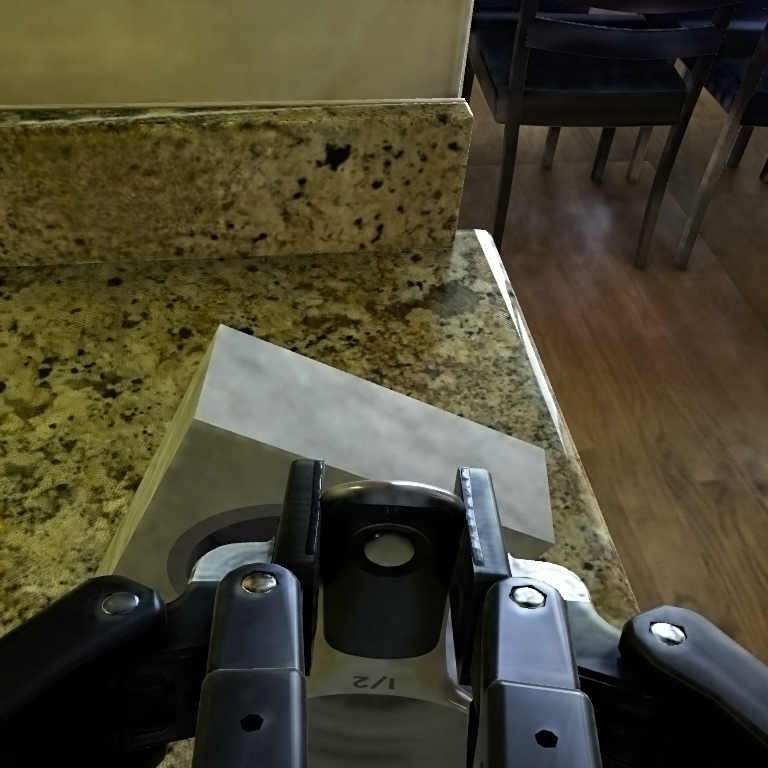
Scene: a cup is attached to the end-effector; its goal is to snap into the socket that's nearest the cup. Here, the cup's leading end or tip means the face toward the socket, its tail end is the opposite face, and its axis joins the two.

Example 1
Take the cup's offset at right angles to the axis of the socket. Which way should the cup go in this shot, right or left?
It should go left.
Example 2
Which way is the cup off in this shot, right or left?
It's off to the right.
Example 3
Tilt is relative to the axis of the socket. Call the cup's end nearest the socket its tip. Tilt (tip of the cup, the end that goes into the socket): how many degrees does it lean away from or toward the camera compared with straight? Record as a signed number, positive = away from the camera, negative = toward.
5°
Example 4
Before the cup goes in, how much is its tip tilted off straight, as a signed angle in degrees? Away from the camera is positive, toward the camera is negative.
+5°
